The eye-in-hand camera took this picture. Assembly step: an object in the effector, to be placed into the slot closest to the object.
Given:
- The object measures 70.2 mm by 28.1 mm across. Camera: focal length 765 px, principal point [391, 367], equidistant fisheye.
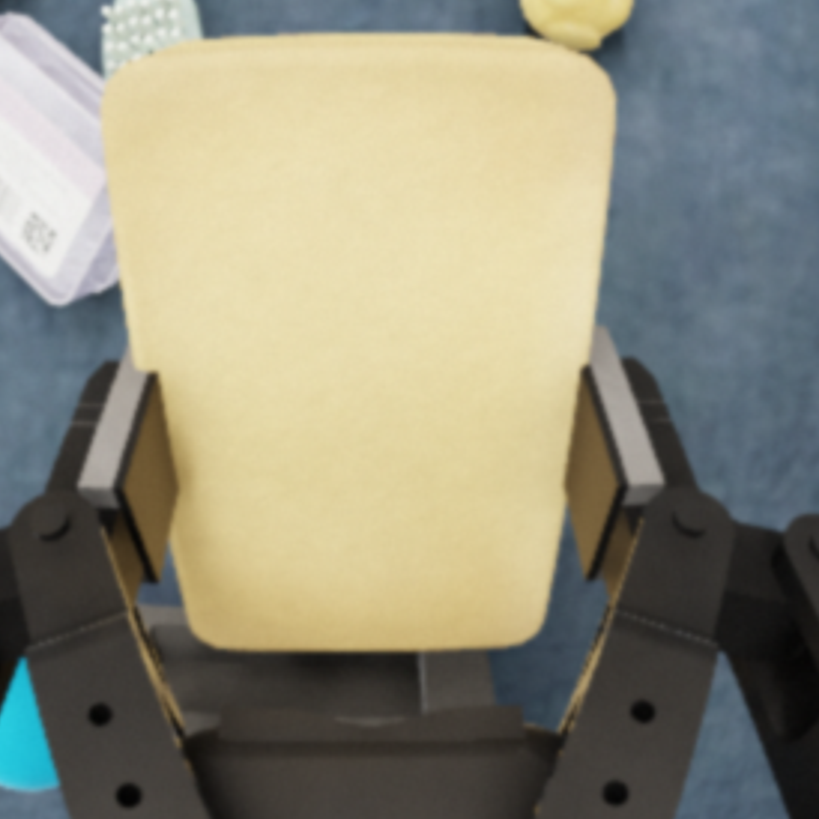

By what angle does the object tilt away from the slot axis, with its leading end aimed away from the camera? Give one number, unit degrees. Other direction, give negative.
3.2
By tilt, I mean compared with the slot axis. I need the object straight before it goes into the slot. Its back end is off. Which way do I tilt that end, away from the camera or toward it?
Away from the camera.
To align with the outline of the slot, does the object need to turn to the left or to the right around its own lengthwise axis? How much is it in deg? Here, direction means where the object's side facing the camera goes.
Left, 0.8 degrees
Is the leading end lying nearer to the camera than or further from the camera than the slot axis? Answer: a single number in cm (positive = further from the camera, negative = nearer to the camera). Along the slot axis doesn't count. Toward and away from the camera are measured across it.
-1.06
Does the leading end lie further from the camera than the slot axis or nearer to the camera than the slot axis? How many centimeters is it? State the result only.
Nearer, 1.06 cm
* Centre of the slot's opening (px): [277, 670]
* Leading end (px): [366, 605]
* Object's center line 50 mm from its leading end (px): [362, 404]
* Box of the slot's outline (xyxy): [124, 623, 426, 717]
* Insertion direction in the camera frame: [0.00, 0.90, 0.43]
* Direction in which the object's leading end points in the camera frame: [0.00, 0.88, 0.48]
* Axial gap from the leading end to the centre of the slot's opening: 3.03 cm
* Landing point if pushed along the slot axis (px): [369, 696]
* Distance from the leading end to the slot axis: 2.40 cm
